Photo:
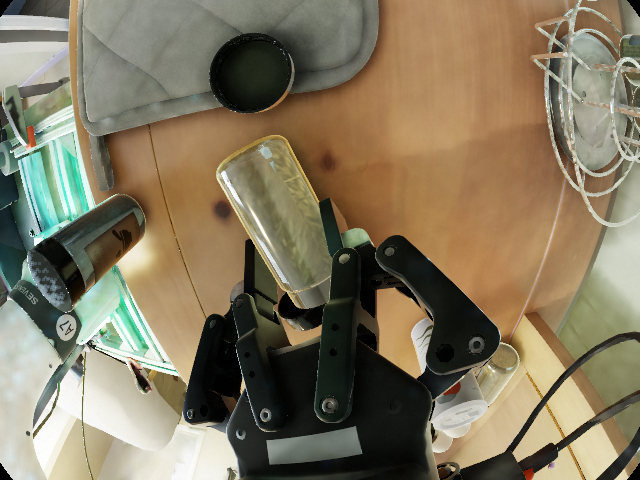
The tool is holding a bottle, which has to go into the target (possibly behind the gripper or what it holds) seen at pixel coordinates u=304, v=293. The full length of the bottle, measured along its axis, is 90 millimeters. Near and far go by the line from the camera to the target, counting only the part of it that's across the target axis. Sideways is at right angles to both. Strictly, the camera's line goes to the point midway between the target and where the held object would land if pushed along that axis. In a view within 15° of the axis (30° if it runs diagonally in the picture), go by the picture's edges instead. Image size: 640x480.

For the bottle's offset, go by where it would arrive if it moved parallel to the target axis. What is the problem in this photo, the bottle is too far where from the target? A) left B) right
B
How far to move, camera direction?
17.1 mm away from the camera.
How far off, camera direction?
17.1 mm too close to the camera.
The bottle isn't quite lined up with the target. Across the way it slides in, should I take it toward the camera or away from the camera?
away
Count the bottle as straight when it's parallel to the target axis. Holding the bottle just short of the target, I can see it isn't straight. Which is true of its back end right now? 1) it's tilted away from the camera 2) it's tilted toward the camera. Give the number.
1
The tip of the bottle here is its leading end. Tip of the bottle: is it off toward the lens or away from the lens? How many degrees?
Toward the lens, 6°
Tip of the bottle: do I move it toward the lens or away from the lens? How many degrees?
Away from the lens, 6°
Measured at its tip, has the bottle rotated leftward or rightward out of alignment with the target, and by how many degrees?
Leftward, 7°
